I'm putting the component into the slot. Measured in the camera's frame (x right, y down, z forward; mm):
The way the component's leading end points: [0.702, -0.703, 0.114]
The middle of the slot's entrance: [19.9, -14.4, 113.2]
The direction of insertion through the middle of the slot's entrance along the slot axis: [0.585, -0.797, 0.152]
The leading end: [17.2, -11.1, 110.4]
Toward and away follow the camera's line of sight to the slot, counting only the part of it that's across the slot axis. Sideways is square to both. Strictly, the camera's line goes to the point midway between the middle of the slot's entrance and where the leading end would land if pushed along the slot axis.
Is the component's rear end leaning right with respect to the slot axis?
no

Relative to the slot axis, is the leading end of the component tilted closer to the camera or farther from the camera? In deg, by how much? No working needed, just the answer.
closer, 2°

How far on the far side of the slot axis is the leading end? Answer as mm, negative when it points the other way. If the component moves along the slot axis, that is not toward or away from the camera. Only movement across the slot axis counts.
-2.2
